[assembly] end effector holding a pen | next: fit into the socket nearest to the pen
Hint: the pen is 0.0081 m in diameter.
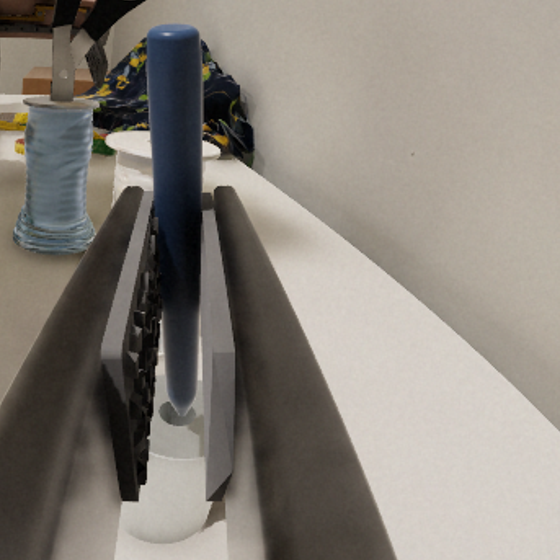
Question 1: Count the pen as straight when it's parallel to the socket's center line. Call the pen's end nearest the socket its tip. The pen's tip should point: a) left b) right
a
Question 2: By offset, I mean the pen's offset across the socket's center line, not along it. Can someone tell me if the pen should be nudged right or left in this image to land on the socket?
It should be nudged left.
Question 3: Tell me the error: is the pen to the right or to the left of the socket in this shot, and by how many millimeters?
To the right, 2 millimeters
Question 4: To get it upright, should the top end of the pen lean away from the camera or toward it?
away
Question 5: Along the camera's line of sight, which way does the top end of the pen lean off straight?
Toward the camera
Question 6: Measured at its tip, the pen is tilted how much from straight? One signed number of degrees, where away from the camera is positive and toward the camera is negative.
+16°
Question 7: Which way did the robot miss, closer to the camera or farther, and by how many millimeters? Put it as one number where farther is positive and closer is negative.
-8 mm
